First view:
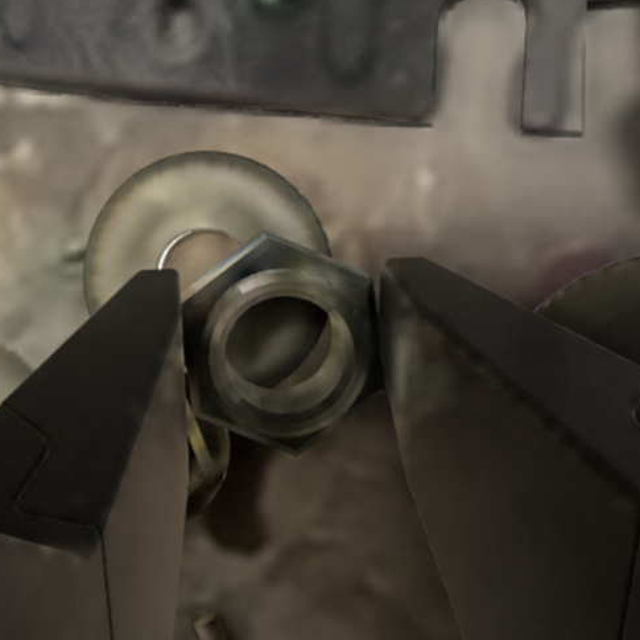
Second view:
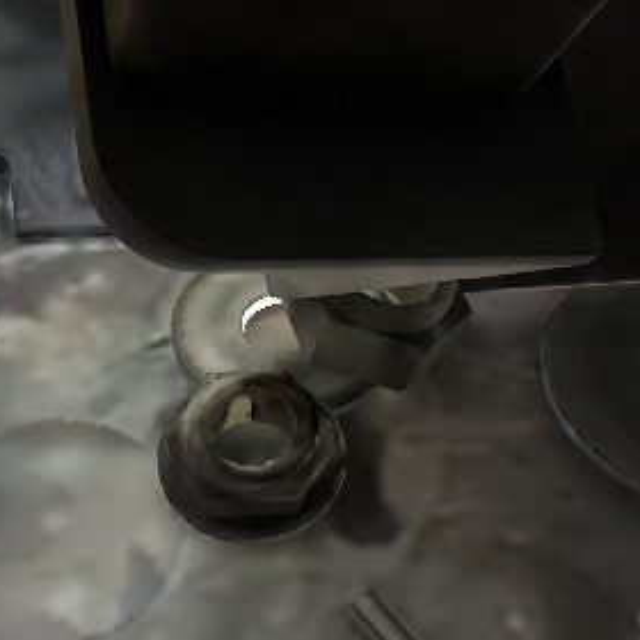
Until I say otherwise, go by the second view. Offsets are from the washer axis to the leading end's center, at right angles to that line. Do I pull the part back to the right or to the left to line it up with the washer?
left

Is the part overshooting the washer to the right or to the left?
right

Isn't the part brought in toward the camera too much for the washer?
Yes

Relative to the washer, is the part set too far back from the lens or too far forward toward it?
Too far forward toward the lens, 2.8 mm.

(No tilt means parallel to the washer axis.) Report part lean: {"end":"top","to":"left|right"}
{"end":"top","to":"right"}

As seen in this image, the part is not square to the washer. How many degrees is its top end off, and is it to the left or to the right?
12 degrees, to the right

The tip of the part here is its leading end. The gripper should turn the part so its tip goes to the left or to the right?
So the tip goes to the right.
